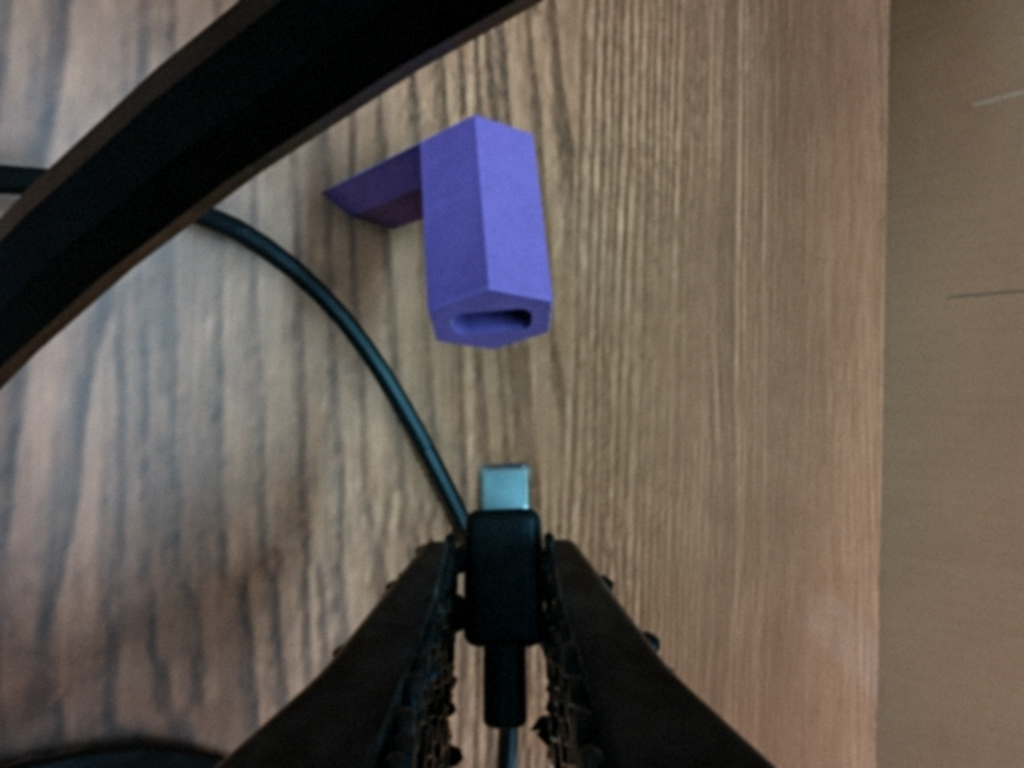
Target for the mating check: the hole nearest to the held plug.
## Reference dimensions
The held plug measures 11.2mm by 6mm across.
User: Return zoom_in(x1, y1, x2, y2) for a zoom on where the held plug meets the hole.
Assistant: zoom_in(210, 100, 820, 710)
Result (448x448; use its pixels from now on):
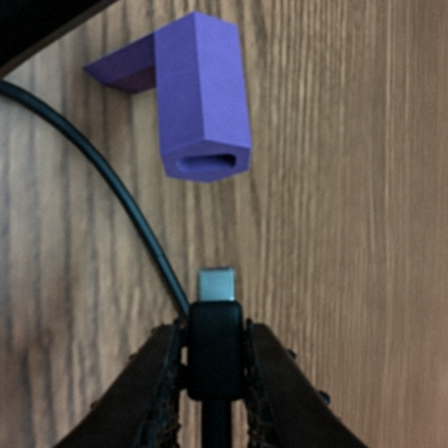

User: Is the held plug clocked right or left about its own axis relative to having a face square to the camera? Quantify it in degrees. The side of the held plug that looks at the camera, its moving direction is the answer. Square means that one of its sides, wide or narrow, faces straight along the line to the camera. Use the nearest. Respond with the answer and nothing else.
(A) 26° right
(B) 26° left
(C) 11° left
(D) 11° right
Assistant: C

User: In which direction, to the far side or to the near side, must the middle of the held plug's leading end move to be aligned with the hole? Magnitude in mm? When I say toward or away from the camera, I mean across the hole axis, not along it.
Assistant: 0.5 mm to the near side

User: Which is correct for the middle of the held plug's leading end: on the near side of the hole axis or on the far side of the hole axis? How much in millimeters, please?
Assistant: 0.5 mm to the far side
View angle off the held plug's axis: 77°
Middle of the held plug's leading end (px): (215, 267)
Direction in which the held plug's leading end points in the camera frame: [-0.01, -0.94, 0.33]
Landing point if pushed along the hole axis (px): (207, 164)
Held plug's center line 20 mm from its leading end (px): (216, 368)

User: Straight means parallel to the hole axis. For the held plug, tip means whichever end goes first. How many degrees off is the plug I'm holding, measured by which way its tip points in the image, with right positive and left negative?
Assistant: 4°

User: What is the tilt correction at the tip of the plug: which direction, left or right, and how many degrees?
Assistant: Left, 4°
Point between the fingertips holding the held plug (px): (214, 348)
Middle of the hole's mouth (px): (206, 163)

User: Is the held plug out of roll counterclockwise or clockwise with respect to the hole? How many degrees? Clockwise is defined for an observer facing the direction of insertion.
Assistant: 10° counterclockwise
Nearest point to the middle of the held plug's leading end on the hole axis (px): (215, 266)
